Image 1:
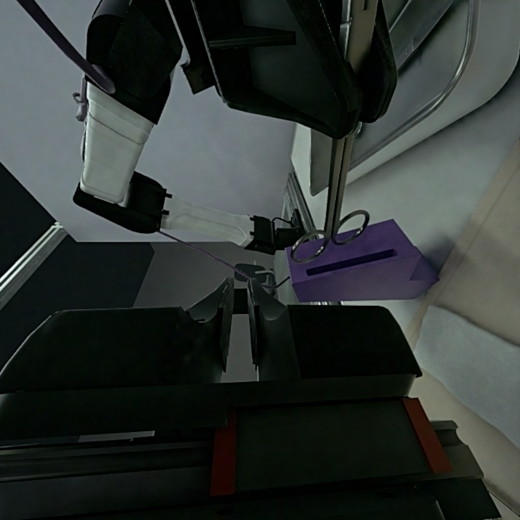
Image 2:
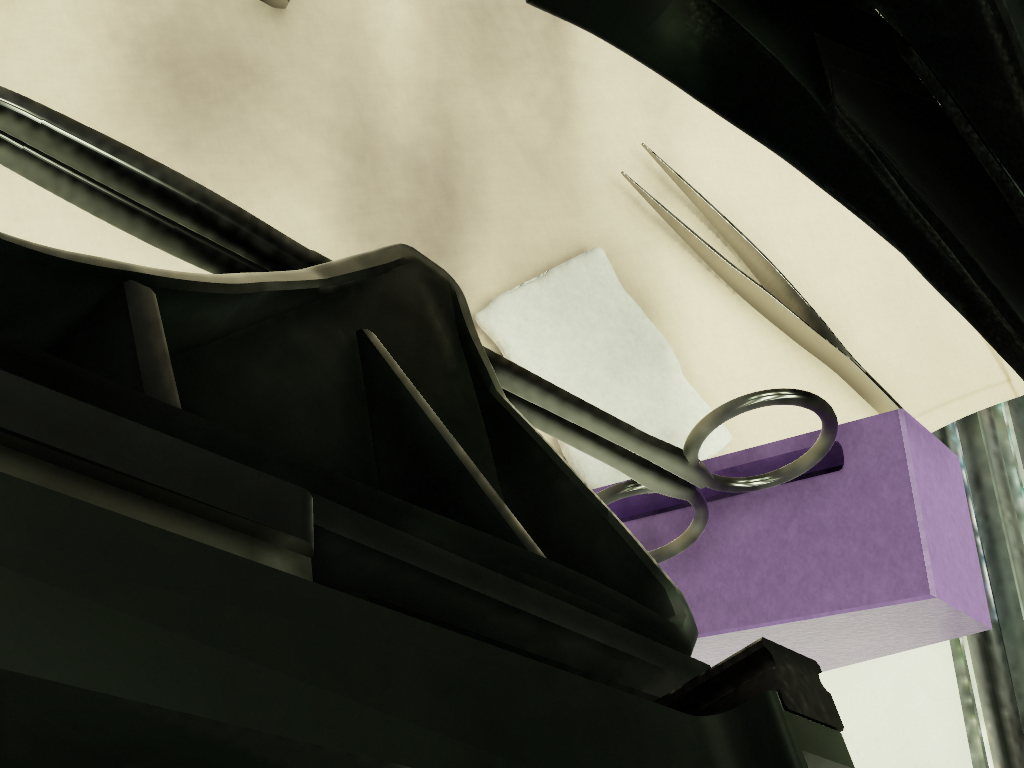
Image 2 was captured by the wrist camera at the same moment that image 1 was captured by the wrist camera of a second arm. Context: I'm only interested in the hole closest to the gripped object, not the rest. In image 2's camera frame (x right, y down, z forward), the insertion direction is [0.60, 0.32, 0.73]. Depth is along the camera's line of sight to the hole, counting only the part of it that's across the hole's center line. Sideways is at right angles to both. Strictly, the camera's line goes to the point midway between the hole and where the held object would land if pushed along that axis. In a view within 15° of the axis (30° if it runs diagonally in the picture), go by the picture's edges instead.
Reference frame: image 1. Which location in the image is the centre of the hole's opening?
(349, 262)
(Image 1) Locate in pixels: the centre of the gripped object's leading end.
(328, 251)
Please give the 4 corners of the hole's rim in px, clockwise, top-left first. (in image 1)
(305, 269), (394, 248), (399, 255), (307, 276)
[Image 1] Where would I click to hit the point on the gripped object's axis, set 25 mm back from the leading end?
(331, 228)
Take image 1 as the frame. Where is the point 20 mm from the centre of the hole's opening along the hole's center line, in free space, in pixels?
(349, 245)
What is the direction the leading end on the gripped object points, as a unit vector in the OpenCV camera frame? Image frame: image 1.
[0.22, 0.54, 0.81]
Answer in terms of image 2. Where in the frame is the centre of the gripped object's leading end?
(741, 509)
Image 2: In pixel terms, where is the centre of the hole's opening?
(703, 488)
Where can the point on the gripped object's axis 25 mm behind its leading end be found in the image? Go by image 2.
(664, 469)
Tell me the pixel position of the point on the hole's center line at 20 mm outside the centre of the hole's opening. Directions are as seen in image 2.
(655, 462)
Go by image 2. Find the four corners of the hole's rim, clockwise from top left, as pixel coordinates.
(581, 505), (841, 439), (845, 469), (583, 532)
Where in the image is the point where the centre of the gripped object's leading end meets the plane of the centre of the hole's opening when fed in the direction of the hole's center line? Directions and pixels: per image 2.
(758, 518)
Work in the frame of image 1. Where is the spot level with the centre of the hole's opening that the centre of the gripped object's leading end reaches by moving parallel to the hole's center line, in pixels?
(329, 257)
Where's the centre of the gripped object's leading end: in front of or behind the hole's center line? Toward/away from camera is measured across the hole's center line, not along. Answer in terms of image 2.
in front
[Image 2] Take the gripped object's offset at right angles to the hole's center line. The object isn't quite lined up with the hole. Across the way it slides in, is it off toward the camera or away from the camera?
toward
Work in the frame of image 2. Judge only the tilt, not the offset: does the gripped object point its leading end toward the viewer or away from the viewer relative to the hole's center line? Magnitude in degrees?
8° toward
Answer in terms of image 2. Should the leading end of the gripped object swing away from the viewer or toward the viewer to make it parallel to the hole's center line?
away
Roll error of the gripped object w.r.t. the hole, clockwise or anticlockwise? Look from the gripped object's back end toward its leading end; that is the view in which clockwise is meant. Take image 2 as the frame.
anticlockwise
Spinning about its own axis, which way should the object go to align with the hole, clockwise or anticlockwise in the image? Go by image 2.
It should go clockwise.
